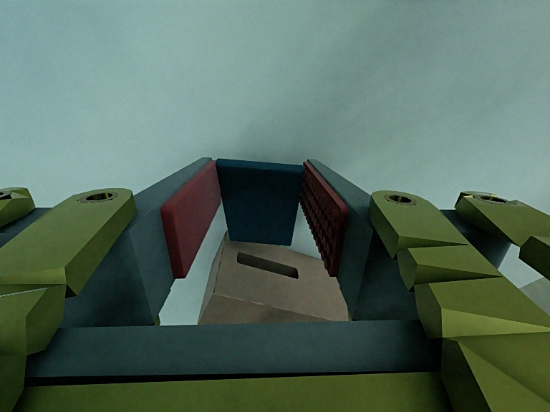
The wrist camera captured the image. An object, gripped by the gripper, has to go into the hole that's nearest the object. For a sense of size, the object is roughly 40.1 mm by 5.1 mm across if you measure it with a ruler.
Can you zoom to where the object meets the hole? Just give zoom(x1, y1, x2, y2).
zoom(150, 130, 330, 310)
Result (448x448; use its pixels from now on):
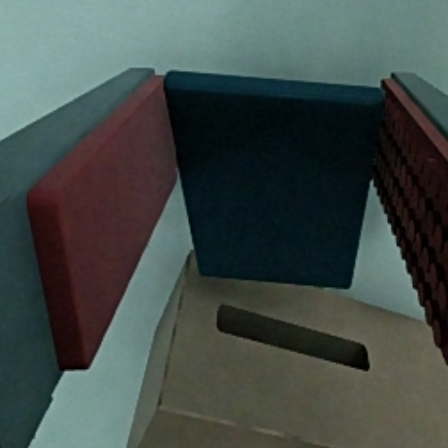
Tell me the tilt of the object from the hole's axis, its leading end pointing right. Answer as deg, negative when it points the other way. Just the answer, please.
14
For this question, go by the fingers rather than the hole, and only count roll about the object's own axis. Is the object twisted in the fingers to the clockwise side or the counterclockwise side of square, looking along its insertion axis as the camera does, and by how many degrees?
the clockwise side, 6 degrees
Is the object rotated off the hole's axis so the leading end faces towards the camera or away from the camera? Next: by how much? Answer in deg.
23° away
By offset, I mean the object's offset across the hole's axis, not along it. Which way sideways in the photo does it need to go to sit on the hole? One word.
right
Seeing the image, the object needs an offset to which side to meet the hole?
The right
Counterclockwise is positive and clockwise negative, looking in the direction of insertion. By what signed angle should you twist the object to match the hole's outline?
+4°
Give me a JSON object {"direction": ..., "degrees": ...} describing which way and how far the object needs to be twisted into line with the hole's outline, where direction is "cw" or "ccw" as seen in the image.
{"direction": "ccw", "degrees": 4}
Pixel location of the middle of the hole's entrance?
(295, 338)
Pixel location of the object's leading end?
(275, 276)
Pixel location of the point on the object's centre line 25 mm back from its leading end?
(274, 216)
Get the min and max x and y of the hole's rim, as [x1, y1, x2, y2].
[215, 302, 371, 372]
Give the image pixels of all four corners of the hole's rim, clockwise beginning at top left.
(218, 302), (366, 344), (371, 372), (215, 330)
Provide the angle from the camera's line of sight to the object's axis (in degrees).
33
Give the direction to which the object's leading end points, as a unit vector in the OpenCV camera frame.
[-0.04, 0.67, 0.74]
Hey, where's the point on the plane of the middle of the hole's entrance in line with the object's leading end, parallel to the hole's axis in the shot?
(257, 309)
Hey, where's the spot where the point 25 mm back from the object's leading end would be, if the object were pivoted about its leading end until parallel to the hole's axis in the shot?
(315, 204)
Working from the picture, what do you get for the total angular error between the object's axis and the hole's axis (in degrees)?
27
